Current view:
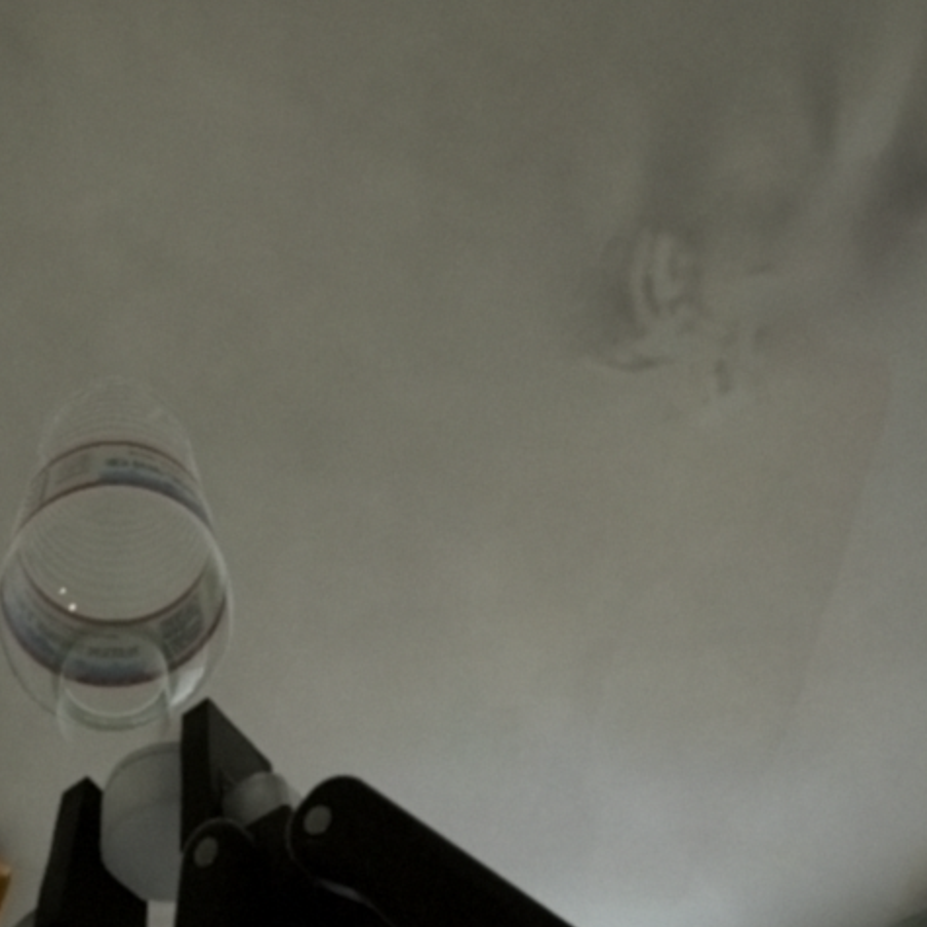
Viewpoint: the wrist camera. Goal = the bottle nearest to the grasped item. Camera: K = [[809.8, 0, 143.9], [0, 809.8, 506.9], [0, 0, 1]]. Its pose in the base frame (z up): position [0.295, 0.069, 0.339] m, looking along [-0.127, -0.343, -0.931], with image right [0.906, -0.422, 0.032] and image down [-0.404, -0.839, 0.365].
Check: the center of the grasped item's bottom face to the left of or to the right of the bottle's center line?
Right
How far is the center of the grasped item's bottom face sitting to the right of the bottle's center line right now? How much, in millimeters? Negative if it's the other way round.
11.1
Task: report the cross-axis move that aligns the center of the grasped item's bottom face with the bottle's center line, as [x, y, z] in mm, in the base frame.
[-5.5, 15.6, 0.0]
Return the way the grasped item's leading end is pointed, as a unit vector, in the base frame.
[0.05, 0.01, -1.00]
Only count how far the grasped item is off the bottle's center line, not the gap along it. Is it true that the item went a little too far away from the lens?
Yes
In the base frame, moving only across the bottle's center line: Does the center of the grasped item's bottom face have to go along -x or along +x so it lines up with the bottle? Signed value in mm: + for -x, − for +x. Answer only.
5.5
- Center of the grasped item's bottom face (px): (171, 797)
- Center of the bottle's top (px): (114, 678)
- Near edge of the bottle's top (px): (111, 621)
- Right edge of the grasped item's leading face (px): (240, 795)
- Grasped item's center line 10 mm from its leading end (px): (172, 834)
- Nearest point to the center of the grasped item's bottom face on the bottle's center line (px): (114, 750)
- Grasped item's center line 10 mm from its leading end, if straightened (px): (174, 833)
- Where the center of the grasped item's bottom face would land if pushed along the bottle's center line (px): (164, 720)
